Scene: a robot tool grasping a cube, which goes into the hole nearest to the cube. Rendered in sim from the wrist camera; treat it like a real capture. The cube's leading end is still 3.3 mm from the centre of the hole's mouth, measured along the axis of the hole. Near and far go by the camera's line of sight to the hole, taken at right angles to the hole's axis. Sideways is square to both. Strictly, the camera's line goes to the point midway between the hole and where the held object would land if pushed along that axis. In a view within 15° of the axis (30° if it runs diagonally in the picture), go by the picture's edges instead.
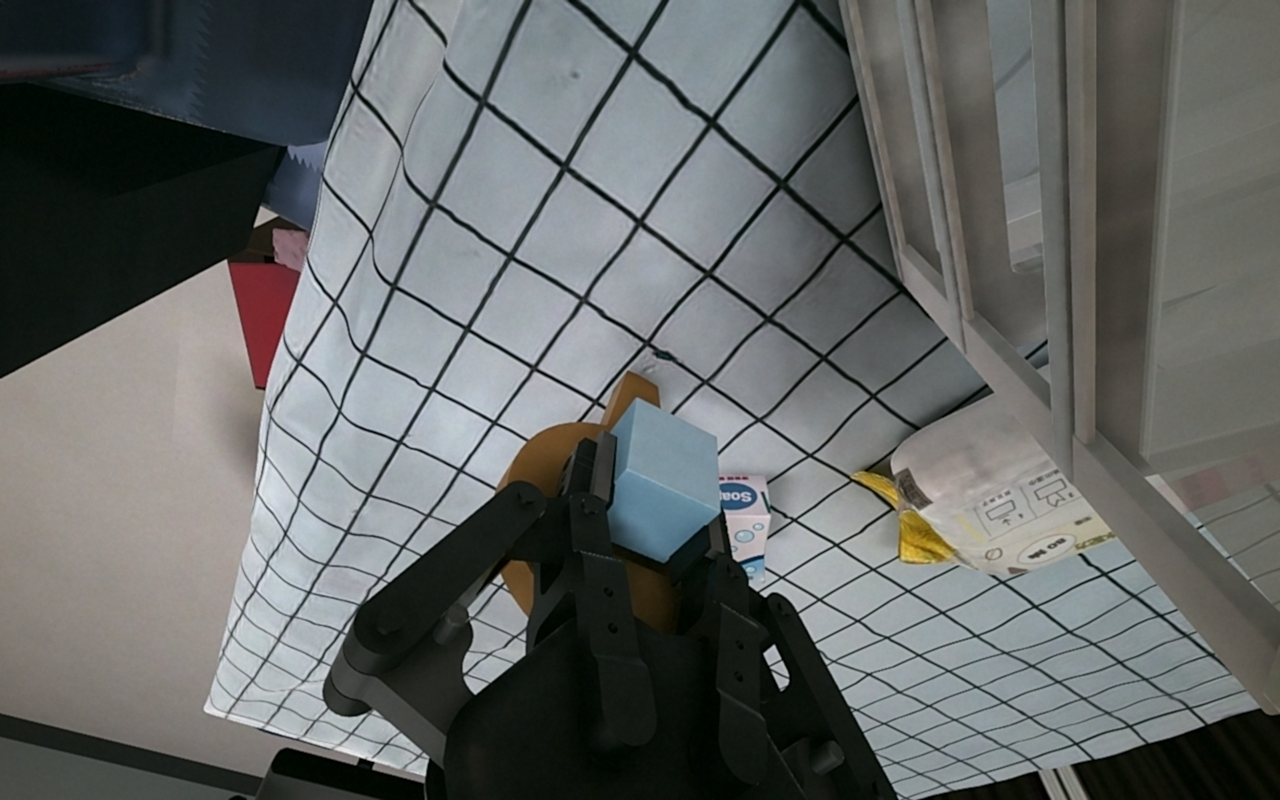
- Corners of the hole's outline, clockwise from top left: (595, 466), (670, 502), (670, 578), (581, 540)
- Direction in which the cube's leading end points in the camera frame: [-0.50, 0.65, 0.58]
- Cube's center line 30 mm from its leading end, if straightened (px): (671, 457)
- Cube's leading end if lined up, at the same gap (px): (635, 514)
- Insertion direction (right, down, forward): [-0.53, 0.67, 0.52]
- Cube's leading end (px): (626, 506)
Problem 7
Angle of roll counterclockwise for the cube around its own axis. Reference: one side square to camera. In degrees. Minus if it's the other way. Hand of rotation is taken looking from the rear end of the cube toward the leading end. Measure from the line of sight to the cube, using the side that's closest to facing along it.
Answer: 27
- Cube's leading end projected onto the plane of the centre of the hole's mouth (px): (622, 511)
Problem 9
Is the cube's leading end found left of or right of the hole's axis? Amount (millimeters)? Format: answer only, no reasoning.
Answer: Left, 4.3 mm
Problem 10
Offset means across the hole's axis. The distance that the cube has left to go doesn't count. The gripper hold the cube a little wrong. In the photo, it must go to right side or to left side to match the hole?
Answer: Right side
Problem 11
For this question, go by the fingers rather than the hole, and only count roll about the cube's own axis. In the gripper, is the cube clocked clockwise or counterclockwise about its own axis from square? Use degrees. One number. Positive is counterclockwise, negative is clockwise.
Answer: 1
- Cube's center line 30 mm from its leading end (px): (668, 460)
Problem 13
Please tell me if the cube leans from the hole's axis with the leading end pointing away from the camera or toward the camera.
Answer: Away
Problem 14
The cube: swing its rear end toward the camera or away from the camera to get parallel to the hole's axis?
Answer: Away
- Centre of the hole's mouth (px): (630, 519)
